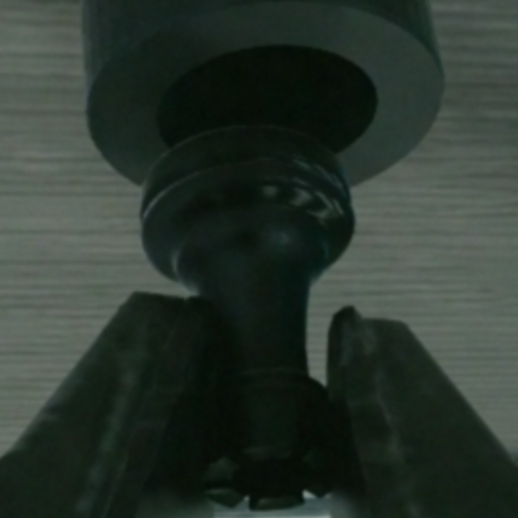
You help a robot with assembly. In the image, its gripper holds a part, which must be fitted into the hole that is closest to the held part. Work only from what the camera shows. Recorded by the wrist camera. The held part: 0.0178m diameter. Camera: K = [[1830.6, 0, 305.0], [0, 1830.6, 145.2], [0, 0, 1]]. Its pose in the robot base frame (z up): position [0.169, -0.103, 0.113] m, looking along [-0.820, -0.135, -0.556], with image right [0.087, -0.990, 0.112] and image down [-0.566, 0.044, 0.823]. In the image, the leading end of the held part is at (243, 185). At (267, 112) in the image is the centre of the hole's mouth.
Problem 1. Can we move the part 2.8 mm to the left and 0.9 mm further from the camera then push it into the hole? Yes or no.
No. That move goes the wrong way. Tilt the part's rear end 3° further from the camera, pivoting on its leading end. Shift the part 2.8 mm to the right and 0.9 mm further from the camera. Then push it straight in.
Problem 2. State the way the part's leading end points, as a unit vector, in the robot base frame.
[-0.05, -0.01, -1.00]
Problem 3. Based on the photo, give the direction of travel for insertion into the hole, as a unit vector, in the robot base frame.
[0.00, 0.00, -1.00]
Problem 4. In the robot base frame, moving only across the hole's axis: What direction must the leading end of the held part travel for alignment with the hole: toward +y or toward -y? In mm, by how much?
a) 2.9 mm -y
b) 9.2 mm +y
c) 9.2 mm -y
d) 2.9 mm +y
a
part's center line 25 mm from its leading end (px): (270, 452)
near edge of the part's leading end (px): (235, 122)
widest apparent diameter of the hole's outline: 223 px
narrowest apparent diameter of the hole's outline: 127 px
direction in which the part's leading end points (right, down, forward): [-0.10, -0.80, 0.60]
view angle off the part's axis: 54°
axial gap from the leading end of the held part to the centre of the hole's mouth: 7.7 mm
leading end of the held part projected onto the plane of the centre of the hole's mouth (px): (235, 110)
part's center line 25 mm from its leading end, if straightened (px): (273, 459)
